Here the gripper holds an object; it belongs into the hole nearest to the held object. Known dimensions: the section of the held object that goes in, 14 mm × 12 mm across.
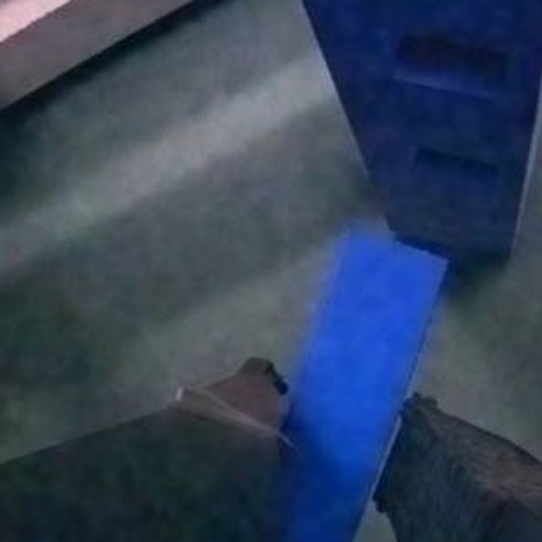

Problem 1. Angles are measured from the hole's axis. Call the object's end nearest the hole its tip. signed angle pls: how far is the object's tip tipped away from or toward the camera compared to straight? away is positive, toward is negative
-6.3°
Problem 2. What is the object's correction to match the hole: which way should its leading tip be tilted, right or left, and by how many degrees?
Left, 1.8 degrees
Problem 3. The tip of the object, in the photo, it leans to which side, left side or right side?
right
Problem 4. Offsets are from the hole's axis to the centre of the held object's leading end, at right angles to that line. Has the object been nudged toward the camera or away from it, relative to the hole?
Away from it
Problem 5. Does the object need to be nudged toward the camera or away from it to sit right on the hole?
Toward it
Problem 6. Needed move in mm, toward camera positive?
10 mm
